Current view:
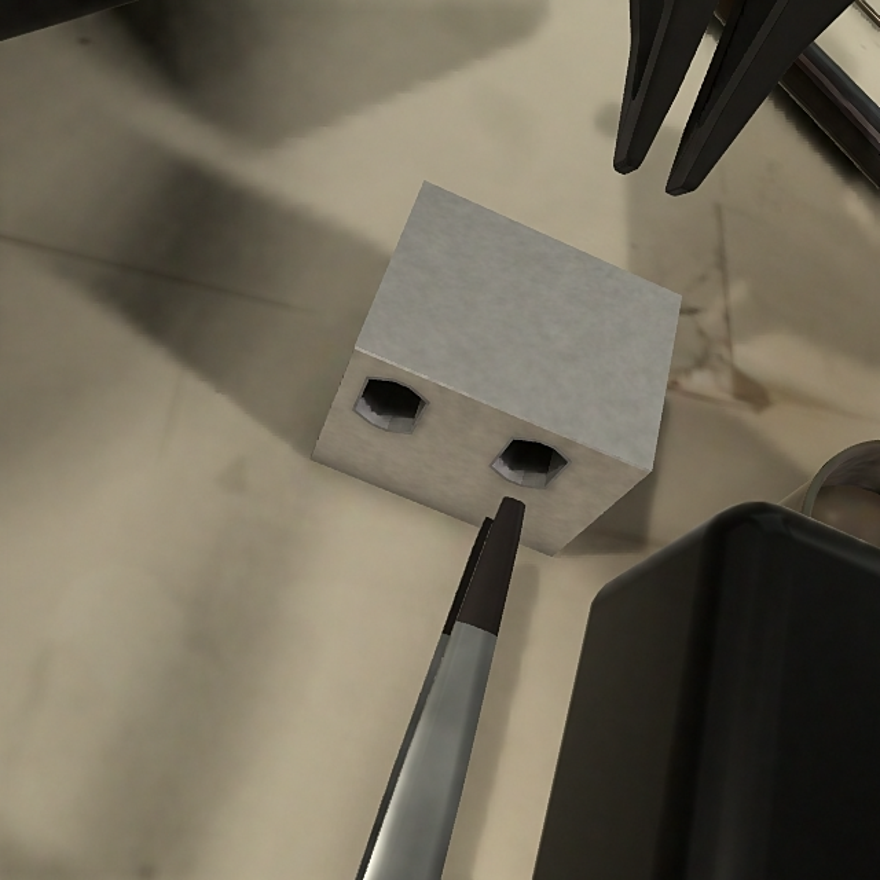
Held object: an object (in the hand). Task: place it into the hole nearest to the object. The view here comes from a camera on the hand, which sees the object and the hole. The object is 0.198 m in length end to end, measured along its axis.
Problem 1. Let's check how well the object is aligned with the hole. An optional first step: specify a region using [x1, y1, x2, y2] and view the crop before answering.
[230, 340, 670, 780]
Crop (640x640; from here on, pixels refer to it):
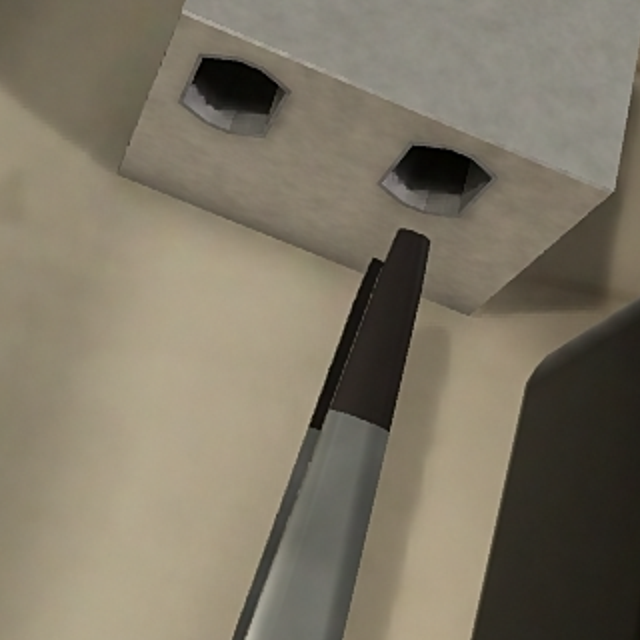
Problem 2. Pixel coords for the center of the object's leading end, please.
(399, 250)
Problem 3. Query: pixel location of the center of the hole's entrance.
(435, 181)
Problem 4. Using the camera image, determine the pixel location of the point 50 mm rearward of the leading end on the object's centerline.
(308, 566)
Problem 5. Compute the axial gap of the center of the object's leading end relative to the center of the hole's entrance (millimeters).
13.9 mm
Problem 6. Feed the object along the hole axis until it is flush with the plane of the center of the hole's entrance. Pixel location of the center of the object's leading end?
(419, 177)
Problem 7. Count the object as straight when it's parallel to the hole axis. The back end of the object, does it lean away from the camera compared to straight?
Yes
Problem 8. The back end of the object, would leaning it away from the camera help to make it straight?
No
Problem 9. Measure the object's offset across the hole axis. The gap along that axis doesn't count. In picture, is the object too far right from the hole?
No
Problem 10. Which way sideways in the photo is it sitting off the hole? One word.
left
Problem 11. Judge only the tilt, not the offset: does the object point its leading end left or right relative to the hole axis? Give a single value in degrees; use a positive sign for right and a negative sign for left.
+1
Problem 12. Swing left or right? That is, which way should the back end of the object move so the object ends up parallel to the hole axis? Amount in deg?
Right, 1°
